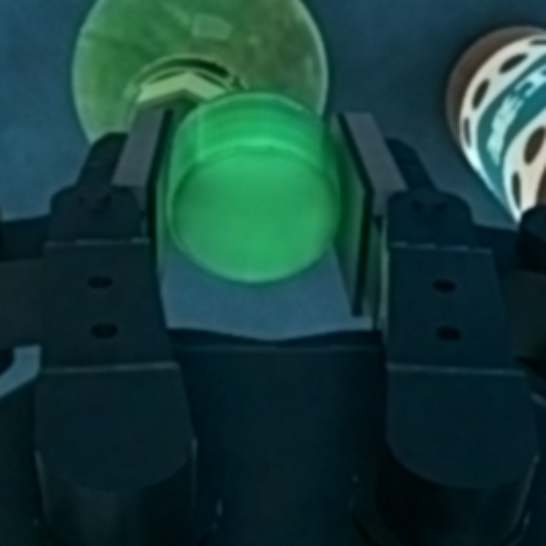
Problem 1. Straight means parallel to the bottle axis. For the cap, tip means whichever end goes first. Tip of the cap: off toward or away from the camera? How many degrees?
Toward, 13°
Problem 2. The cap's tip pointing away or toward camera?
toward
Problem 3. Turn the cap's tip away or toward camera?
away
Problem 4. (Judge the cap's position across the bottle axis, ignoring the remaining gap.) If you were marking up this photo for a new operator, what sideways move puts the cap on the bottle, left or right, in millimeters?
Left, 13.9 mm
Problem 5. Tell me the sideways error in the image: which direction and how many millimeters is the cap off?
Right, 13.9 mm
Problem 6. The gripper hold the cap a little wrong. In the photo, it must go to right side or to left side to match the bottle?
Left side
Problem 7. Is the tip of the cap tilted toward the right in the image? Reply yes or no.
no
